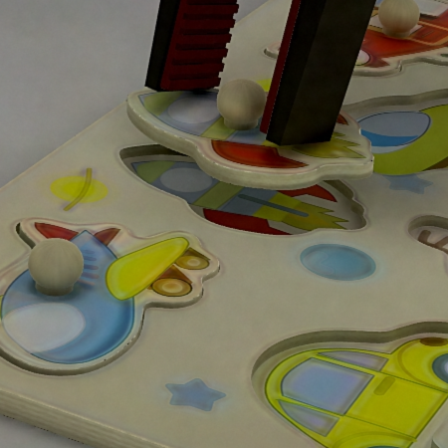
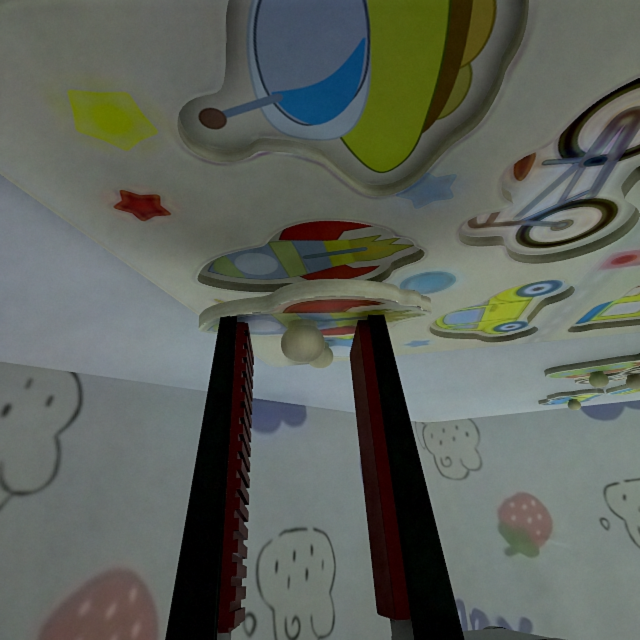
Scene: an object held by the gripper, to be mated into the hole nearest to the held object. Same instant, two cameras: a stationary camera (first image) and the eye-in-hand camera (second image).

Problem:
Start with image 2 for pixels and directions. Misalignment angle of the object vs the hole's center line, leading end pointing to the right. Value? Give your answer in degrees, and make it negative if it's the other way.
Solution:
1
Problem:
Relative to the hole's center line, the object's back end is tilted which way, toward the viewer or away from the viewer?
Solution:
away
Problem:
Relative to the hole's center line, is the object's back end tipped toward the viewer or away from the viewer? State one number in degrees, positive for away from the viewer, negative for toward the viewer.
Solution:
5
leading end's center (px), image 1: (251, 140)
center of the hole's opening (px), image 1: (244, 186)
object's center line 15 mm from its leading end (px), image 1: (253, 89)
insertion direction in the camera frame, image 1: [-0.10, 0.89, 0.44]
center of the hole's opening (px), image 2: (308, 266)
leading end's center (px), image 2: (312, 307)
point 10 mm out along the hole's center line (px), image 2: (309, 295)
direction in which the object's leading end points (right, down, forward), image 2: [-0.03, -0.97, 0.26]
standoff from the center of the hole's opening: 13.8 mm
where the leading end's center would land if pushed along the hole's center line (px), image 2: (310, 266)
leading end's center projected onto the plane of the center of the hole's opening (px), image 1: (246, 187)
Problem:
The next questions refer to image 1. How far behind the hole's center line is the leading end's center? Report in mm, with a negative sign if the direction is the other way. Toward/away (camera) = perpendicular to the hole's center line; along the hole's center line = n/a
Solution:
-0.4
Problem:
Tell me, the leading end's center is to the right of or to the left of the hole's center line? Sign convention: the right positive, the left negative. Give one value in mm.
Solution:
0.5
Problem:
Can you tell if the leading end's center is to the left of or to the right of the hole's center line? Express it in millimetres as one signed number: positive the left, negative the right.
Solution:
-0.5
